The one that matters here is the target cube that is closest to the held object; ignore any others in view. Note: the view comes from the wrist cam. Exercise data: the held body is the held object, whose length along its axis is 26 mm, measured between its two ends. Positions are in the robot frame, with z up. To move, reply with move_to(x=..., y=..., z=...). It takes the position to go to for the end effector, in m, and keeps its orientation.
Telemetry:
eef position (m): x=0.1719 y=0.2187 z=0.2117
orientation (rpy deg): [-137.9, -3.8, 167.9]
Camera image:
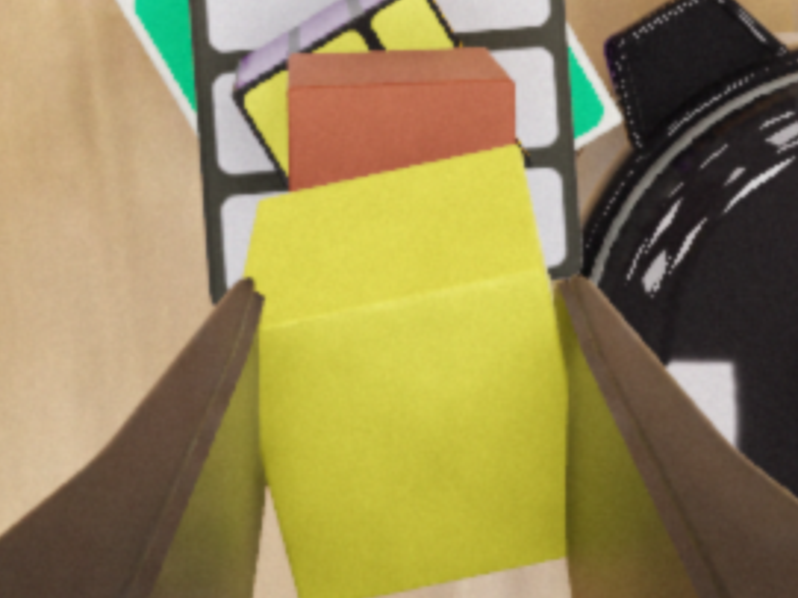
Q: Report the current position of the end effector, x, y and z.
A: x=0.1719 y=0.2187 z=0.2117
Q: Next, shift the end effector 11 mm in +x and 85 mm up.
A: move_to(x=0.1829, y=0.2187, z=0.2967)
